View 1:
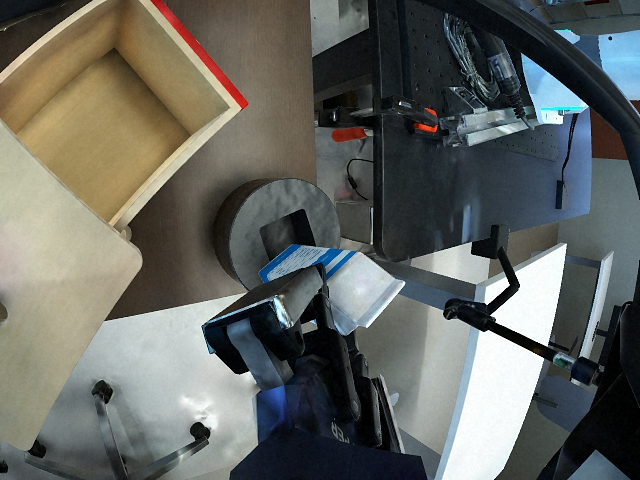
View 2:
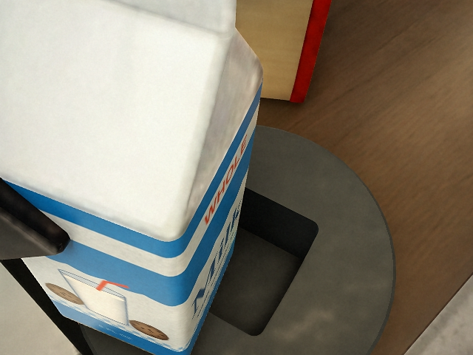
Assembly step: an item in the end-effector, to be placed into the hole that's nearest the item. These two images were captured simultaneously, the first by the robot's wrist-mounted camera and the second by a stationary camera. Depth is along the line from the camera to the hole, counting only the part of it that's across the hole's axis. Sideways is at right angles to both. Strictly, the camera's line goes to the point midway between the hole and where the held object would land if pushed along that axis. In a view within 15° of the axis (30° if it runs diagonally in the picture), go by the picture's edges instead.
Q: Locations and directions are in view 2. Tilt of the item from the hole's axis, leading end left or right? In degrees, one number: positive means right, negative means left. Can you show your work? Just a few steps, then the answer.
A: Leading end at (151, 280)
50 mm back along its center line: (135, 190)
If it were straight, that would be at (108, 192)
The difference has a component of 26.5 px right
At about 4.8 px/mm, that's 26.5 / 4.8 = 5.5 mm
Its back end leans asin(5.5 / 50) = 6° that way, so its leading end points left
So: -6
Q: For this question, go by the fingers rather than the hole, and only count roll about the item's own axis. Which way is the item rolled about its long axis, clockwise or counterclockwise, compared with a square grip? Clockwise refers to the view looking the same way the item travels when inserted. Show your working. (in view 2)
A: Across its leading end, its midline runs from (92, 257) to (211, 305)
Square in the fingers, that would run from (91, 258) to (212, 303)
So it's rolled about 2° clockwise
So: clockwise
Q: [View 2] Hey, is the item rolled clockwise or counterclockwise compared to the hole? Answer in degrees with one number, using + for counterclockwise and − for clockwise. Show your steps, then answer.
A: Across its leading end, its midline runs from (92, 257) to (211, 305)
Matched to the hole, that would run from (99, 247) to (206, 315)
So it's rolled about 10° counterclockwise
So: 10
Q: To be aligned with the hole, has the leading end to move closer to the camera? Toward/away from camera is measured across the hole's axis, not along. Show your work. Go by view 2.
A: View 2: leading end at (151, 280), hole at (232, 246)
View 1: leading end at (286, 276), hole at (290, 242)
Let g be the gap along the axis, d the offset away from view 2's camera, and s the offset to the right in view 2
s ≈ -26.6 mm
In view 2 it looks -7.7 mm out along the axis: 0.43 g + 0.89 d + 0.18 s = -7.7
In view 1 it looks 6.0 mm out along the axis: 0.5 g - 0.87 d + 0.03 s = 6.0
Solving: g = 4.3 mm, d = -5.3 mm
So: no
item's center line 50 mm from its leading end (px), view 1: (325, 286)
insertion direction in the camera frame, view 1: [-0.55, -0.15, 0.82]
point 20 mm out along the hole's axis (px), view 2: (229, 216)
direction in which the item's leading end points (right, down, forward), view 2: [-0.08, 0.56, 0.82]
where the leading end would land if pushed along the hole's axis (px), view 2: (153, 285)
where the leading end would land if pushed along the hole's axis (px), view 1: (284, 274)
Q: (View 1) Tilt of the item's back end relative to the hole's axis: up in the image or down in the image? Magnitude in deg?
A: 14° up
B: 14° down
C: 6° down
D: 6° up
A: D
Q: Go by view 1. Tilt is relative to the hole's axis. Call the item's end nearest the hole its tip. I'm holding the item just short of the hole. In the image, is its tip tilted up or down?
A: Down
